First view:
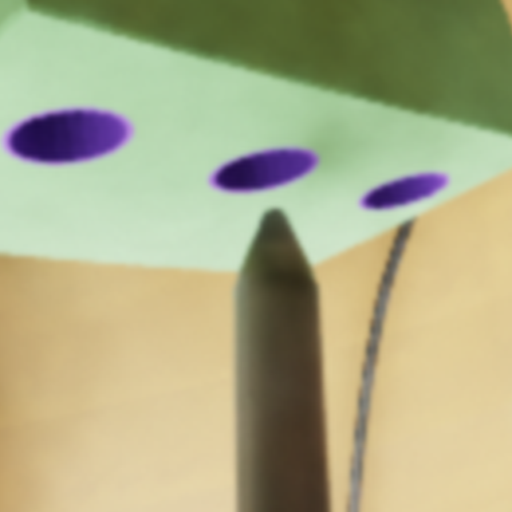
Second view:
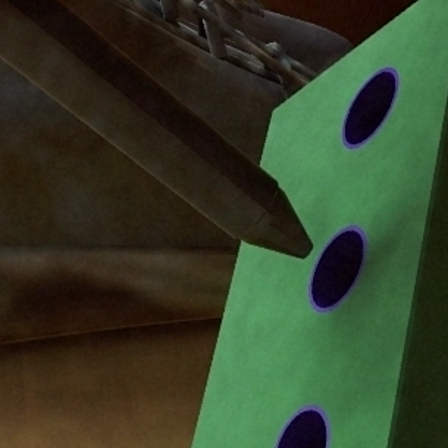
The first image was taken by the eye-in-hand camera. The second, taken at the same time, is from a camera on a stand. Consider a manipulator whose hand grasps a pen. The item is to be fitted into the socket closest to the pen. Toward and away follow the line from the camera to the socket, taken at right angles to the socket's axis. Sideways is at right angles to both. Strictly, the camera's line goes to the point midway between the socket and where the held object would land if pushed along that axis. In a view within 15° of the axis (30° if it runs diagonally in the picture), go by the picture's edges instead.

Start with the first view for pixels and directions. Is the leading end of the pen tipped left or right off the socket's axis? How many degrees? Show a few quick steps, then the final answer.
Leading end at (274, 210)
30 mm back along its center line: (280, 410)
If it were straight, that would be at (322, 410)
The difference has a component of 40.6 px left
At about 7.47 px/mm, that's 40.6 / 7.47 = 5.4 mm
Its tail end leans asin(5.4 / 30) = 10° that way, so its leading end points right
=> 10° right

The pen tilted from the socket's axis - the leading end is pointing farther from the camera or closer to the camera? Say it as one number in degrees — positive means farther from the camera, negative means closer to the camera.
9
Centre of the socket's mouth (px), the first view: (264, 171)
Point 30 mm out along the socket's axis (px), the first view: (310, 367)
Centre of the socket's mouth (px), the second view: (336, 269)
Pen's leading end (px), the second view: (309, 253)
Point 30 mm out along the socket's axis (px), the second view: (192, 195)
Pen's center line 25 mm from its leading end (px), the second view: (195, 162)
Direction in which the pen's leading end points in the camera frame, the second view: [0.74, 0.52, 0.43]
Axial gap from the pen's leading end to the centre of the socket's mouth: 6.5 mm
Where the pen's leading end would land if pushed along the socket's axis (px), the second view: (338, 267)
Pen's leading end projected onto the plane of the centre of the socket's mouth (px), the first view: (265, 170)
